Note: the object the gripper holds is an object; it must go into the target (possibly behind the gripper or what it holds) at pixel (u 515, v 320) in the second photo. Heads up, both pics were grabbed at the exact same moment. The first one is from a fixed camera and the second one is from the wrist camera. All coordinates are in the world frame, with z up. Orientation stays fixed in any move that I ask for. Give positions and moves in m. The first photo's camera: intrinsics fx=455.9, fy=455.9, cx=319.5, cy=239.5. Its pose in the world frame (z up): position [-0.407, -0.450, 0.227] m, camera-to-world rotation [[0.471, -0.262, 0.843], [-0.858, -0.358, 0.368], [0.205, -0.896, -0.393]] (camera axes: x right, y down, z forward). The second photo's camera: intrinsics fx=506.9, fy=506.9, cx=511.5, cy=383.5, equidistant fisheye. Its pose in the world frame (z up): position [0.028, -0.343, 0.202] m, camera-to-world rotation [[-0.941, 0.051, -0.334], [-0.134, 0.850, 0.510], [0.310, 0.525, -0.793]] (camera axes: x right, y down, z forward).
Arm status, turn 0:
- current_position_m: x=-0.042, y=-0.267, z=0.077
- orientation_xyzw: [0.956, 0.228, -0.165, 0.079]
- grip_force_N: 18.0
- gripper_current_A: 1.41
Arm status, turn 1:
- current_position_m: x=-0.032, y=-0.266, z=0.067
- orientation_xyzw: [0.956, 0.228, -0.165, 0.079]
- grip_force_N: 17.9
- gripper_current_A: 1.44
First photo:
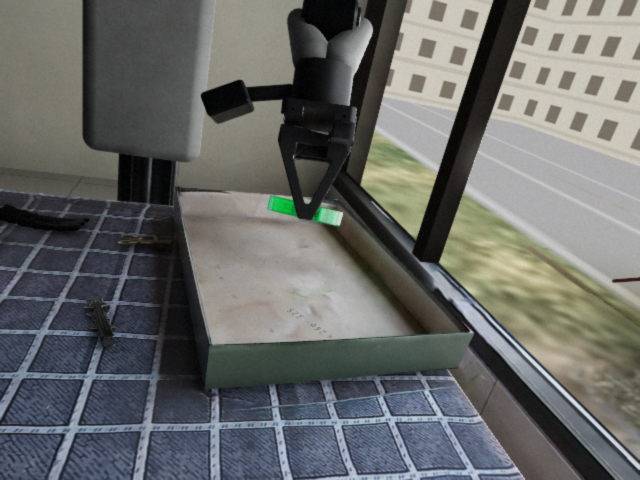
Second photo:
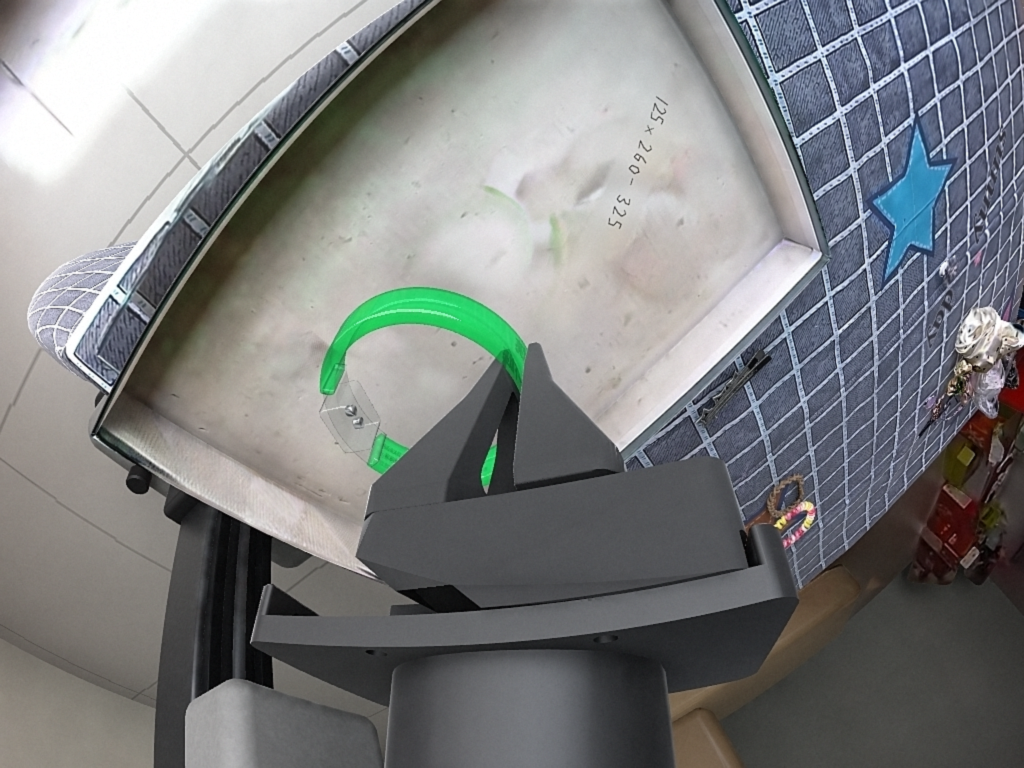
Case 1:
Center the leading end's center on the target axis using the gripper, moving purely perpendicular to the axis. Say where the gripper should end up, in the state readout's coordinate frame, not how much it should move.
x=-0.065, y=-0.282, z=0.067

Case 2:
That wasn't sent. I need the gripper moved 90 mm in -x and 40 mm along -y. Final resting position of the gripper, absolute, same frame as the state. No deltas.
x=-0.122, y=-0.306, z=0.067

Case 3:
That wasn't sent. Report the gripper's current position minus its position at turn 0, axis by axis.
x=0.010, y=0.001, z=-0.010
